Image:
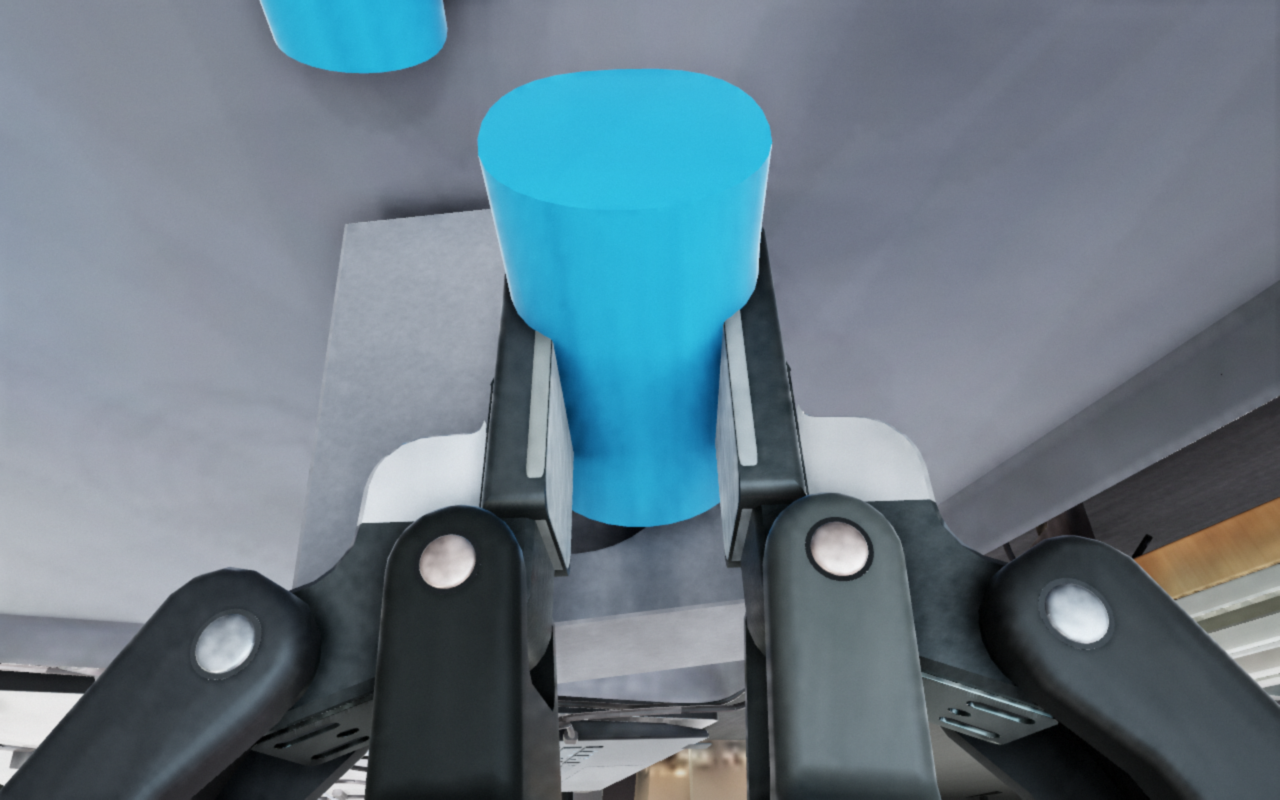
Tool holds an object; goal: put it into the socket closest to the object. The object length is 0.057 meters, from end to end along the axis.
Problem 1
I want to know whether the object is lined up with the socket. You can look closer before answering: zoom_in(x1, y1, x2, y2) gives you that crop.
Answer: zoom_in(410, 0, 1140, 730)
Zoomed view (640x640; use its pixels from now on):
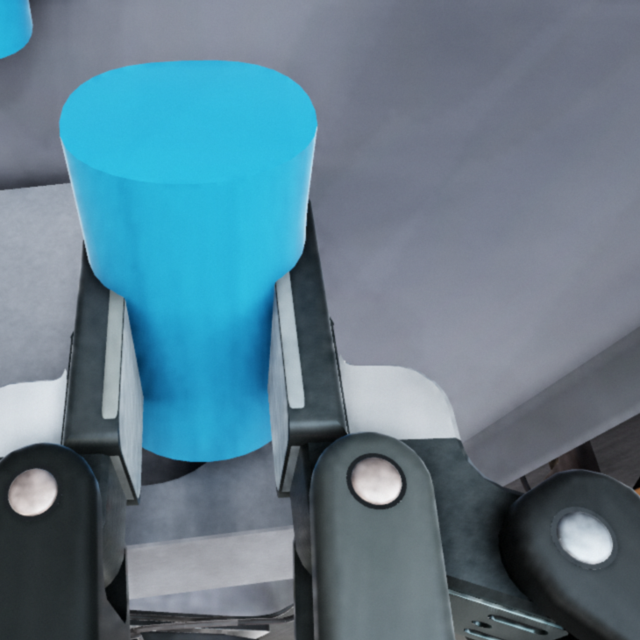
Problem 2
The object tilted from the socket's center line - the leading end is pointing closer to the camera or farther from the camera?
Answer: Closer
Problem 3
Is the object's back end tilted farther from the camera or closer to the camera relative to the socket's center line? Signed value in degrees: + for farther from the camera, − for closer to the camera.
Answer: 4
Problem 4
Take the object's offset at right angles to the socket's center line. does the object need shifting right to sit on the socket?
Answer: no
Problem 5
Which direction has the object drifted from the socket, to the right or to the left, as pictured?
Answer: It has drifted to the right.
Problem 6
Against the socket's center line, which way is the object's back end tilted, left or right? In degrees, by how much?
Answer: Right, 2°
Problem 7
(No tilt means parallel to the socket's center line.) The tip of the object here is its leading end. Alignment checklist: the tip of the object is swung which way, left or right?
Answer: left
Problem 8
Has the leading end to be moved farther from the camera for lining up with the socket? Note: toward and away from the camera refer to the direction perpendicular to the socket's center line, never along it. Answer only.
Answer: Yes
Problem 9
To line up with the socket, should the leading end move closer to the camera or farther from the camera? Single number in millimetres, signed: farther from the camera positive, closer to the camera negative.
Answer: 3
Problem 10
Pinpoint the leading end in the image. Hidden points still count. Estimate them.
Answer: (204, 401)
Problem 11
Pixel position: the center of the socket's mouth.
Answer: (145, 425)
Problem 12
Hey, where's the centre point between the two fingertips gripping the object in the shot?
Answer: (199, 240)
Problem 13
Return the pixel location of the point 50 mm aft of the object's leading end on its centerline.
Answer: (202, 170)
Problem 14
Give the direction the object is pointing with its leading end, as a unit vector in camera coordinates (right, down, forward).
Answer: [0.01, 0.61, 0.79]
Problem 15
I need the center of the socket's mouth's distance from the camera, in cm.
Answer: 13.0 cm
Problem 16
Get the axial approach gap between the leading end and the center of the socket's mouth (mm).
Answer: 12 mm
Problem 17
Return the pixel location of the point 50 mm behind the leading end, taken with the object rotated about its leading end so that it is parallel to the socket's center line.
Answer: (191, 192)
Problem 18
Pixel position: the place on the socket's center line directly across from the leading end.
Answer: (138, 395)
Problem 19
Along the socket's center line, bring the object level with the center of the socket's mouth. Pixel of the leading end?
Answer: (206, 431)
